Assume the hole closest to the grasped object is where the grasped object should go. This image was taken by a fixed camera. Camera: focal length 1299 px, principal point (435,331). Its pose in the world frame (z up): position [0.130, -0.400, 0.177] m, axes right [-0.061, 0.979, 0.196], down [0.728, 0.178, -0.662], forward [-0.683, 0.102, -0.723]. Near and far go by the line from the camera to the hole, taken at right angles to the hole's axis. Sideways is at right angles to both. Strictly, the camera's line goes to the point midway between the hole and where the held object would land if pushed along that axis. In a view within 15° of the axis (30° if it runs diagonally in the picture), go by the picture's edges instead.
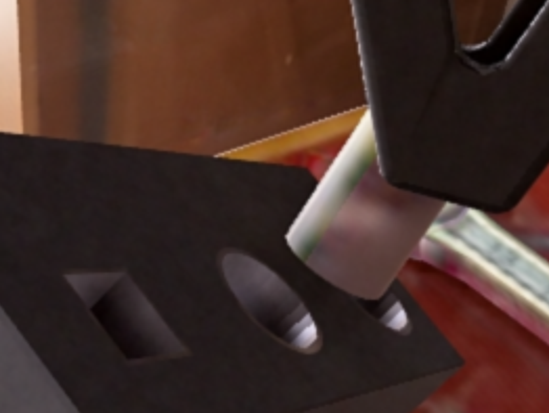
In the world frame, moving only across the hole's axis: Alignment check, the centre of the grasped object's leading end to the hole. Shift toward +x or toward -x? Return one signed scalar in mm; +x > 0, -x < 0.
+5.3

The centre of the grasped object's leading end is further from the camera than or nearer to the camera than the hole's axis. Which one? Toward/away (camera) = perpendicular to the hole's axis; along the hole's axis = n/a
further

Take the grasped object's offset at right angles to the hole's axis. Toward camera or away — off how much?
7.2 mm away from the camera.

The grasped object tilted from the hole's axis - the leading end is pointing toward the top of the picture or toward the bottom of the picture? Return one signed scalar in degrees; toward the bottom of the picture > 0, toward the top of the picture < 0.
+11

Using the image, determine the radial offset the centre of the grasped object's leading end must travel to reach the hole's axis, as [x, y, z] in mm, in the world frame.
[5.3, -3.3, 4.3]

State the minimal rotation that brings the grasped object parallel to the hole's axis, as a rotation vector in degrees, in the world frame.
[-9, 3, -6]
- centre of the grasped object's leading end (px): (334,265)
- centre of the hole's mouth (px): (270,299)
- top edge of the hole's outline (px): (226,254)
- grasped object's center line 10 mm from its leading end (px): (381,196)
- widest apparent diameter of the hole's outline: 125 px
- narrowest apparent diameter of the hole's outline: 47 px
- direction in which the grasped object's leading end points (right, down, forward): [-0.56, 0.77, 0.30]
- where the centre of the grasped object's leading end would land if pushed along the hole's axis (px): (300,297)
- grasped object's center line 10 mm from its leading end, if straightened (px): (393,207)
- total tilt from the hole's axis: 11°
